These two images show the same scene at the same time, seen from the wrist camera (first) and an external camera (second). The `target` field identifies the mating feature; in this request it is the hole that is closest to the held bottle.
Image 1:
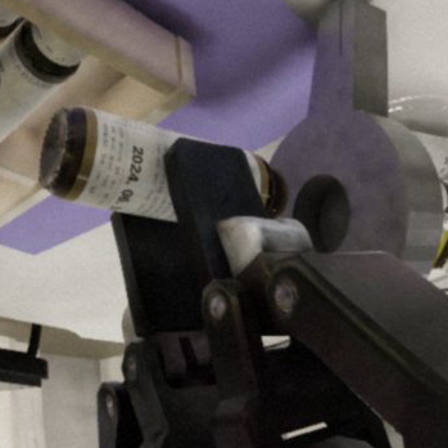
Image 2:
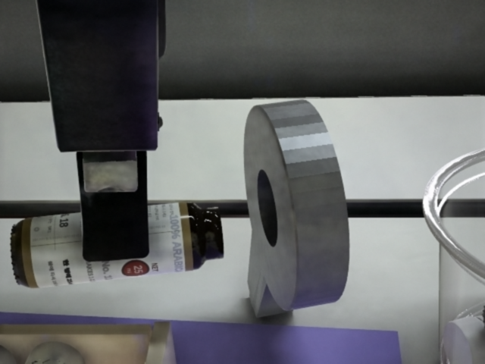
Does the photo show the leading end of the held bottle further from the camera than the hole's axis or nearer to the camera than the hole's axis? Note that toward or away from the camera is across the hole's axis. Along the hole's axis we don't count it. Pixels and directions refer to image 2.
Further
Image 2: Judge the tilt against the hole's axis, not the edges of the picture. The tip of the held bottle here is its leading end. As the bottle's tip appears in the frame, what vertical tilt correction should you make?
Tip tilted up
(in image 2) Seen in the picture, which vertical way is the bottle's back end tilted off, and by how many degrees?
Up, 3°
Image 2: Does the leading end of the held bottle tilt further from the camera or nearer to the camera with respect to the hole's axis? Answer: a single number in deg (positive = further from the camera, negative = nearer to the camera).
-3
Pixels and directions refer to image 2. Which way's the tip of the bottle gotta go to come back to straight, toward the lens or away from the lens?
Away
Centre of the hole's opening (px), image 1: (319, 216)
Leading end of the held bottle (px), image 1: (269, 196)
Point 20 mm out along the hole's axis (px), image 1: (269, 210)
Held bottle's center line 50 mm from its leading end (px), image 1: (124, 165)
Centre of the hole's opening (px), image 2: (267, 208)
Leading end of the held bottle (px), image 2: (220, 232)
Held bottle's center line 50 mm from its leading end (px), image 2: (76, 248)
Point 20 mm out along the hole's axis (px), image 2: (211, 216)
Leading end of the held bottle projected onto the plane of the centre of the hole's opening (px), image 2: (268, 225)
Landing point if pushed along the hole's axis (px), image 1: (312, 201)
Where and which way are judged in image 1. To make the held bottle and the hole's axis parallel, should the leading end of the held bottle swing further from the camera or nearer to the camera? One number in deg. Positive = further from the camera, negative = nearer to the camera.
-4
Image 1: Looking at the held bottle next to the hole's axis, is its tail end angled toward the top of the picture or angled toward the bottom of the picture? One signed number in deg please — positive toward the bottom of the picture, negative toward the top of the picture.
-2
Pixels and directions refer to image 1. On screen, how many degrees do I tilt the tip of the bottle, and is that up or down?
2°, up
